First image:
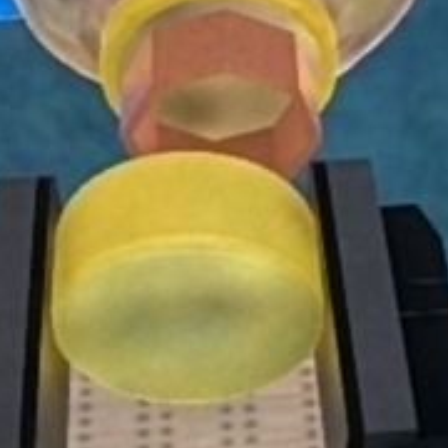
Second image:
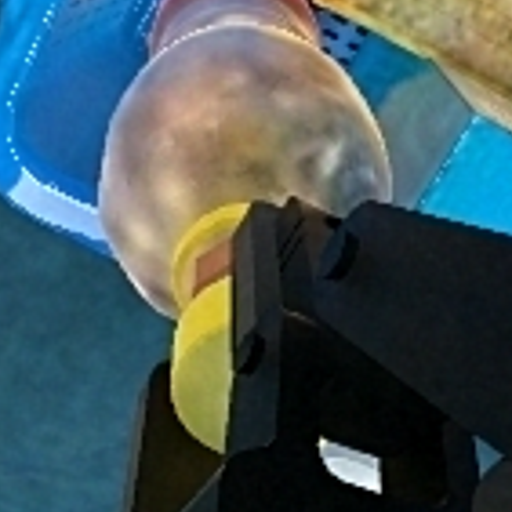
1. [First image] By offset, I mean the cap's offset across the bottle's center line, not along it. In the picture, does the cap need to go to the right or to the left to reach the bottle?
It needs to go to the right.
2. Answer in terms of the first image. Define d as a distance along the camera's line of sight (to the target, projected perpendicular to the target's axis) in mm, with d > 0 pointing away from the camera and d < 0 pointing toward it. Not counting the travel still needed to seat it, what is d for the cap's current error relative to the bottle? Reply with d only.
0.8
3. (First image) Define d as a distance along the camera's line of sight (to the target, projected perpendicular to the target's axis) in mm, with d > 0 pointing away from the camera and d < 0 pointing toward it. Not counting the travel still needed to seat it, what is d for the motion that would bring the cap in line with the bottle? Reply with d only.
-0.8
